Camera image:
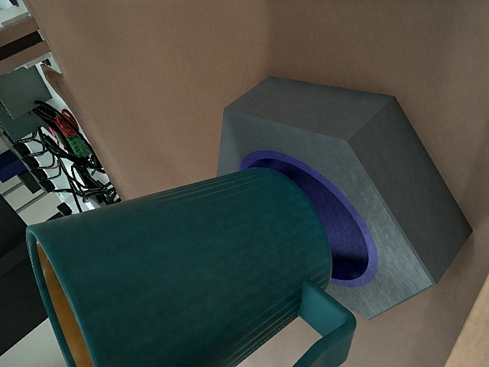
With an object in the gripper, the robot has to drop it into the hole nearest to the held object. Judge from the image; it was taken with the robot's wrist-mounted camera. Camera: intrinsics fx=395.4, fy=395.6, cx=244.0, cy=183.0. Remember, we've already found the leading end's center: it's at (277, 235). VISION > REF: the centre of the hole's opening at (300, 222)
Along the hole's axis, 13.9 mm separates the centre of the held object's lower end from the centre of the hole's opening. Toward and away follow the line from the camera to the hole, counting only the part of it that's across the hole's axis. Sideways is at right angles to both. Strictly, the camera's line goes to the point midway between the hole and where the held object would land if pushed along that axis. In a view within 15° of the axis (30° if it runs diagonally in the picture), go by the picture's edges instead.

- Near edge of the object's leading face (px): (315, 203)
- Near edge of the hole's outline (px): (331, 191)
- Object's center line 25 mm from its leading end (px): (235, 256)
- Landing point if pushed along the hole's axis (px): (295, 217)
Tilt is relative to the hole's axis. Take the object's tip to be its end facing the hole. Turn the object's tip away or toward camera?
toward
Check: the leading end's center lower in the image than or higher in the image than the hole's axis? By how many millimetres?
3 mm higher
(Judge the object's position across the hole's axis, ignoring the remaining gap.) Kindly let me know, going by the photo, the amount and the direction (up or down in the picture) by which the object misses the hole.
Up, 3 mm
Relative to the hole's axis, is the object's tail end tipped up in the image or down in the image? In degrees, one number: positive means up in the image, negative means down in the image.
15
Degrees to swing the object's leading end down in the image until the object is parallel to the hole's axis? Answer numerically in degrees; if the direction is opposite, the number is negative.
-15
